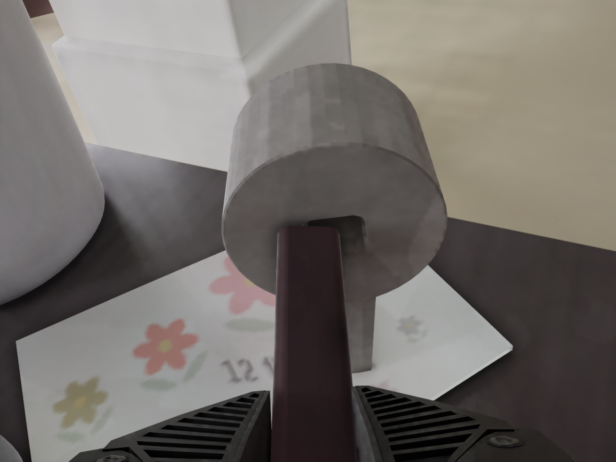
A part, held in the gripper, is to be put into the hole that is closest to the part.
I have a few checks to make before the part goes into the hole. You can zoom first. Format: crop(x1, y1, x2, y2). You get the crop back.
crop(210, 172, 500, 462)
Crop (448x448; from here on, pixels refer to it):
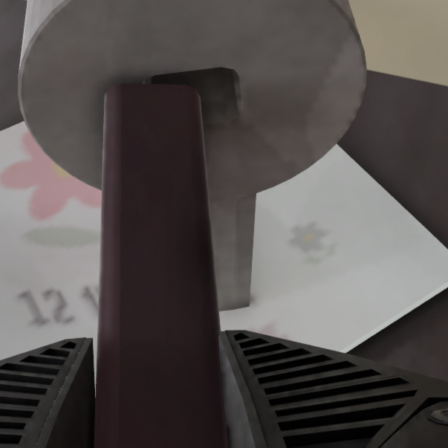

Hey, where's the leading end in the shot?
(151, 110)

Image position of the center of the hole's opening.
(192, 99)

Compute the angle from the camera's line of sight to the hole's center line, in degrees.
45

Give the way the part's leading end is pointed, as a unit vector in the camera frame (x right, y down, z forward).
[-0.02, -0.69, 0.72]

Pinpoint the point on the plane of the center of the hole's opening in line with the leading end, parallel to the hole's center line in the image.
(151, 102)

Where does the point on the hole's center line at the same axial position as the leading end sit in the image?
(193, 107)

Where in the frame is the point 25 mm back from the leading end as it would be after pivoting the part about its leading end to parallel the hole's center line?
(155, 200)

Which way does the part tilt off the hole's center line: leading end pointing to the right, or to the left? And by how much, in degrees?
1° right

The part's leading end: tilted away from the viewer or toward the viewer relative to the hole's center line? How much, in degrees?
1° away

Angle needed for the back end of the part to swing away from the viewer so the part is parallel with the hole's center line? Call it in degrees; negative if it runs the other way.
1

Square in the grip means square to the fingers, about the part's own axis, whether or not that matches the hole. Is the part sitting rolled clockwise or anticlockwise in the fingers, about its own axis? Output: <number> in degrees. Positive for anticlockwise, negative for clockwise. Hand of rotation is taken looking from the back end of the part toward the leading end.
-5

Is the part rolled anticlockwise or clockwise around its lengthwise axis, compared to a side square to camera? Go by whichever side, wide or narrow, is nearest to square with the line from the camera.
Clockwise

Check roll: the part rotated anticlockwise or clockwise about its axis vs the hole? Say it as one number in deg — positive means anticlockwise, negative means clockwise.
-11
